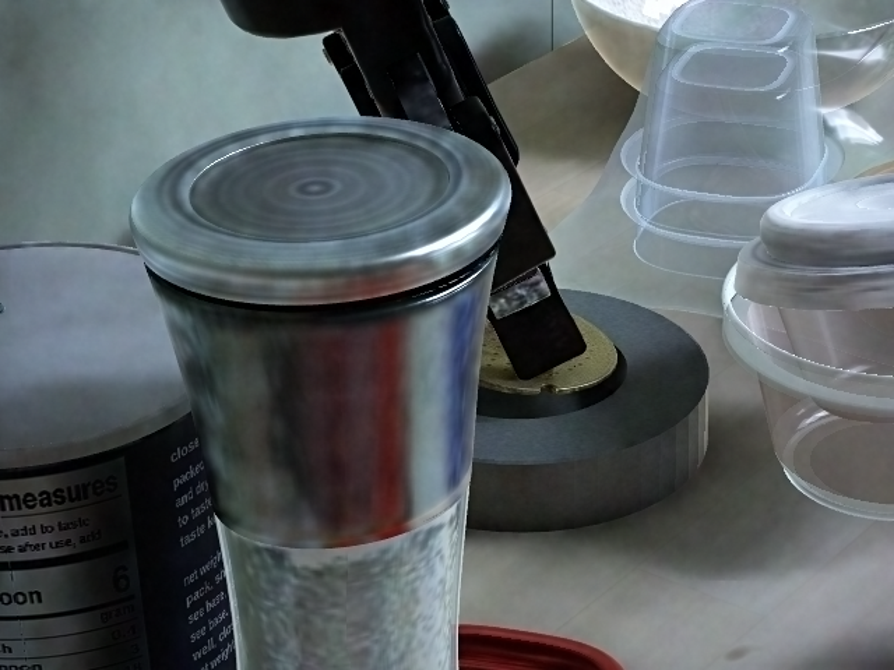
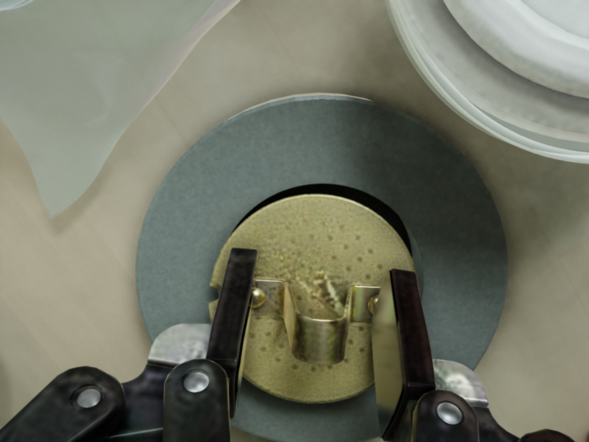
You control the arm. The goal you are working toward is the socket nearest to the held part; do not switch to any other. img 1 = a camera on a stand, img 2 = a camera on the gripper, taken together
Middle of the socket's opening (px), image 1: [524, 368]
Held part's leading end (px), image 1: [516, 349]
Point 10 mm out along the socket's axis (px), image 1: [524, 338]
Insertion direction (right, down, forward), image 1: [0.03, 0.88, 0.47]
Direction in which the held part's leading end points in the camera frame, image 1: [-0.14, 0.89, 0.44]
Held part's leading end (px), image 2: [314, 298]
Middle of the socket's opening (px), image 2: [321, 286]
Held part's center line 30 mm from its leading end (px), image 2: [324, 329]
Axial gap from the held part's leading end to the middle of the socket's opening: 5.6 mm
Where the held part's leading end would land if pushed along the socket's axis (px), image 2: [314, 291]
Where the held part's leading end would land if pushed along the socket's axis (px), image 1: [517, 366]
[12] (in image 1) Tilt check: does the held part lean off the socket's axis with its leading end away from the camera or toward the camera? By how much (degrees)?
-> Toward, 1°
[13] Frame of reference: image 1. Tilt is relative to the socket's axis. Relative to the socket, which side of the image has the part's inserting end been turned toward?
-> Left
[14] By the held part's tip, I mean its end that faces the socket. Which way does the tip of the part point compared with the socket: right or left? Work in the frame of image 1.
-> Left
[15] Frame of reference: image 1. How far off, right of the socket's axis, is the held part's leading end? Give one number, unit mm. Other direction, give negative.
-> -2.2
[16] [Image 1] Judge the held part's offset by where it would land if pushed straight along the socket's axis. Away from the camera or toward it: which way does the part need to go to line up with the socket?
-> toward
